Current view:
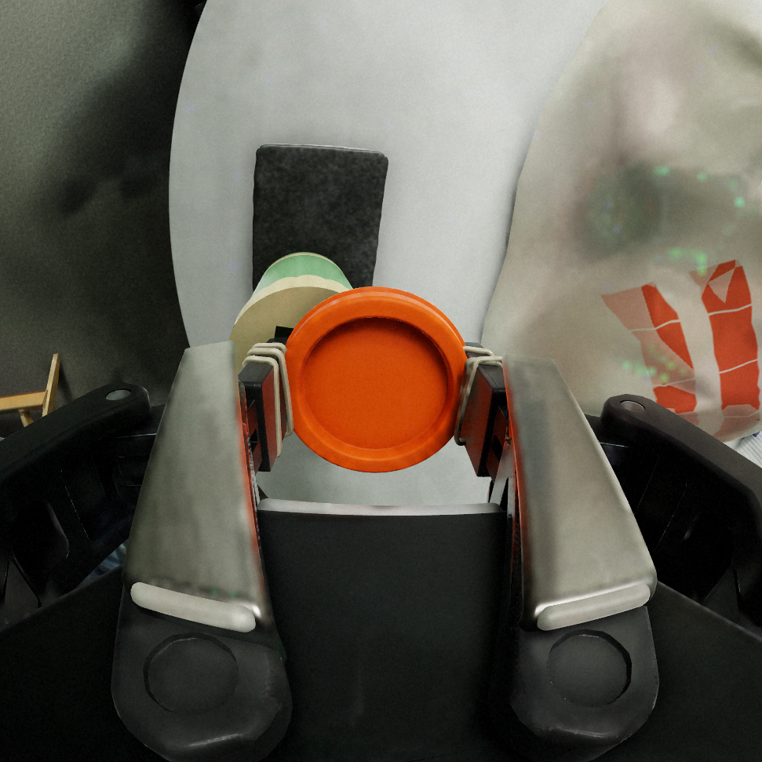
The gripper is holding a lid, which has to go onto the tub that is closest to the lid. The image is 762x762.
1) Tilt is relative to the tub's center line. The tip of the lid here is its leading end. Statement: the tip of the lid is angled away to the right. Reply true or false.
true

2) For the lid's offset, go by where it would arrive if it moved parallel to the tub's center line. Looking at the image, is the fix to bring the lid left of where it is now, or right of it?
The fix is to bring it left.

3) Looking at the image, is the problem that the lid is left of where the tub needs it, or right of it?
It's right of it.

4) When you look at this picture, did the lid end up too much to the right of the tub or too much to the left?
right

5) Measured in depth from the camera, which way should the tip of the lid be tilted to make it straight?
Toward the camera

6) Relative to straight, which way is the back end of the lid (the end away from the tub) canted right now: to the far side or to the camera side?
Camera side

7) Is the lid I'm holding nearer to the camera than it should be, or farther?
It's farther than it should be.
